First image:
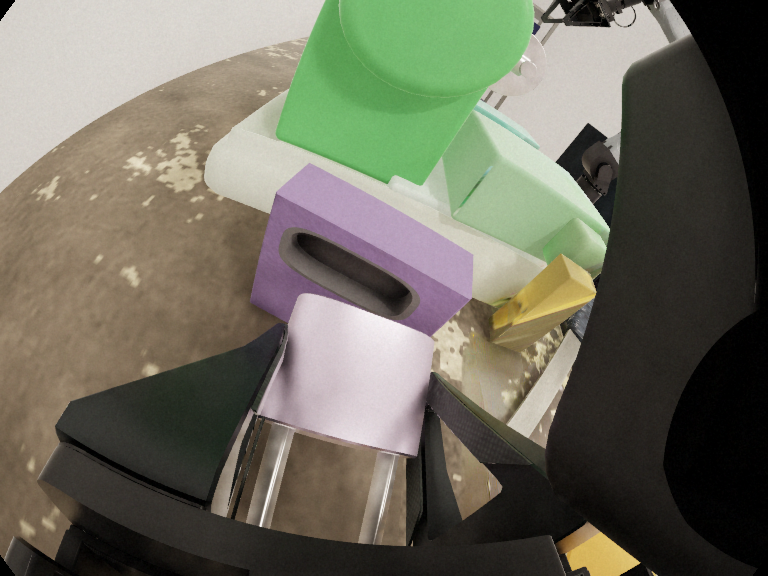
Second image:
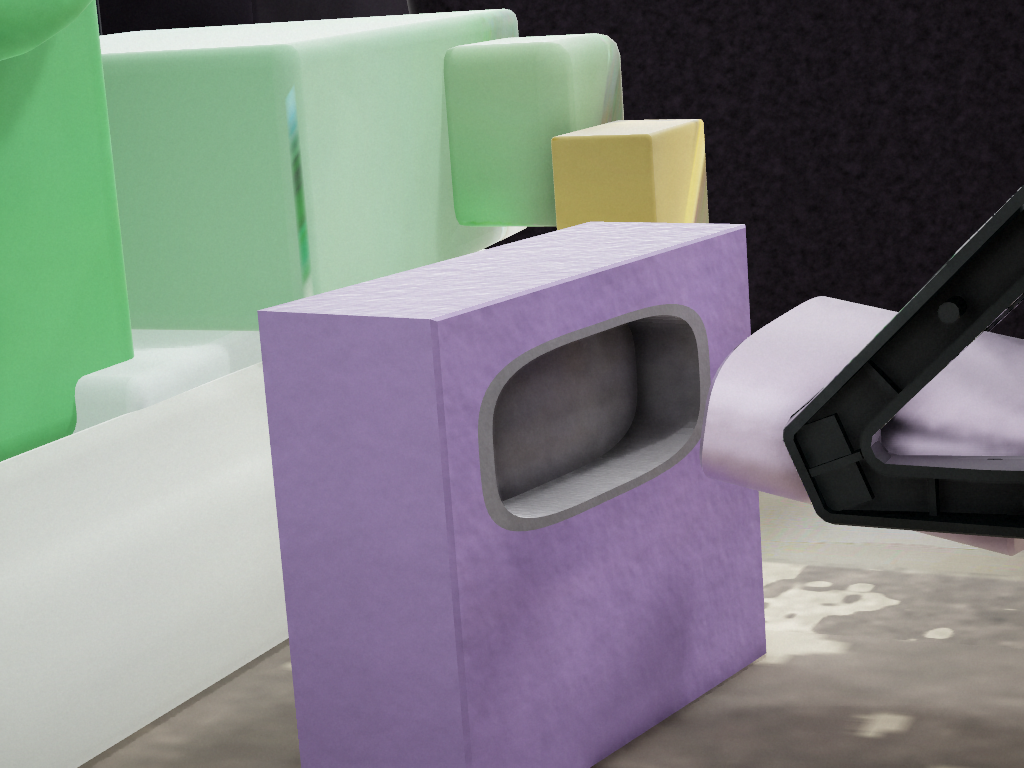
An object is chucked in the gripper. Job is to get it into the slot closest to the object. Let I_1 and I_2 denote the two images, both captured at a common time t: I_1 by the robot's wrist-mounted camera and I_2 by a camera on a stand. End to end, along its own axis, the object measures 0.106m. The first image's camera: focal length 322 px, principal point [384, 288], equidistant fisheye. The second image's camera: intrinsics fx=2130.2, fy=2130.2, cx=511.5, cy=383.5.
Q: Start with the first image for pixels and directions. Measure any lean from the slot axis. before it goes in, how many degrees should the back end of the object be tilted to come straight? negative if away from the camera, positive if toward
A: +13°
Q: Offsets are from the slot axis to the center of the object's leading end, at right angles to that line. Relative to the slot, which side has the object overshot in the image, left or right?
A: Right
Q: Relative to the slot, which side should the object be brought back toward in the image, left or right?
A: Left
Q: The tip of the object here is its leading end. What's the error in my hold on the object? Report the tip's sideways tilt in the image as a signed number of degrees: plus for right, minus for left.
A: -7°
